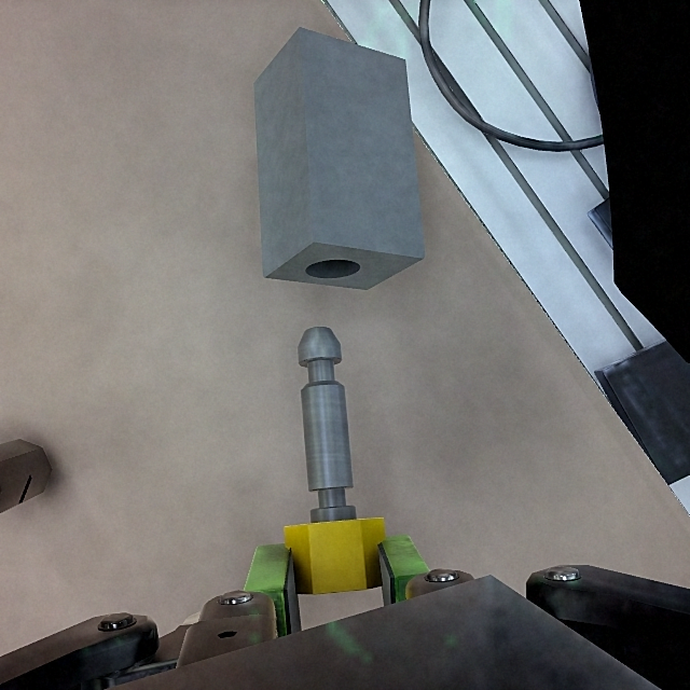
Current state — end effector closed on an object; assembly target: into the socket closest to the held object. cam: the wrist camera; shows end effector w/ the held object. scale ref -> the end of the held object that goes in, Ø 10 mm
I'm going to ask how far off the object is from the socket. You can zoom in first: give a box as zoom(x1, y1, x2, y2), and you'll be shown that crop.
zoom(110, 190, 440, 520)
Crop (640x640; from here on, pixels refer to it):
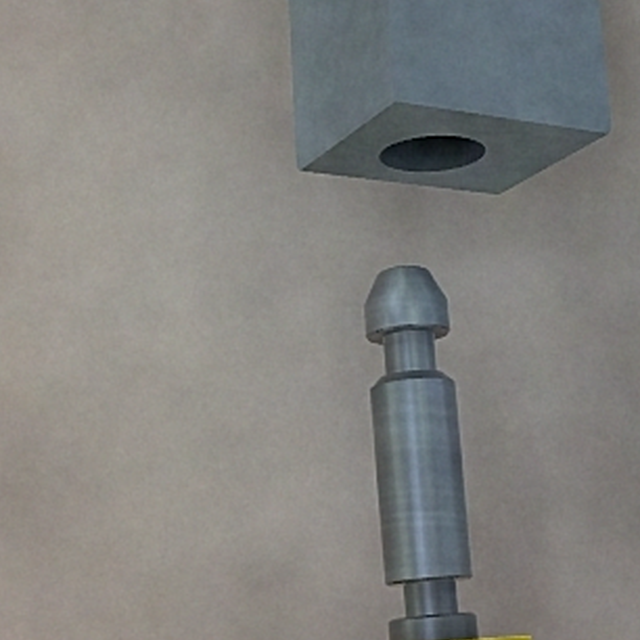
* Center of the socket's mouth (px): [432, 154]
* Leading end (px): [402, 271]
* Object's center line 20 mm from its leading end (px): [417, 439]
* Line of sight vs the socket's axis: 71 deg
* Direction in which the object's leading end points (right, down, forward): [-0.09, -0.97, 0.23]
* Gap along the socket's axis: 13.3 mm
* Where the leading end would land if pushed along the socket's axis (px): [395, 164]
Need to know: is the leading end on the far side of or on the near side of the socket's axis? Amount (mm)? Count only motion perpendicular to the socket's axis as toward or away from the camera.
Far side, 2.8 mm
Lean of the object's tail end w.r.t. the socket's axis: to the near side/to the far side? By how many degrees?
Far side, 1 deg
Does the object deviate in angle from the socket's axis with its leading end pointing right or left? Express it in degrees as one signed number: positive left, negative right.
1
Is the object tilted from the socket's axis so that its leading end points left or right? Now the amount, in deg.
Left, 1 deg
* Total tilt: 1 deg
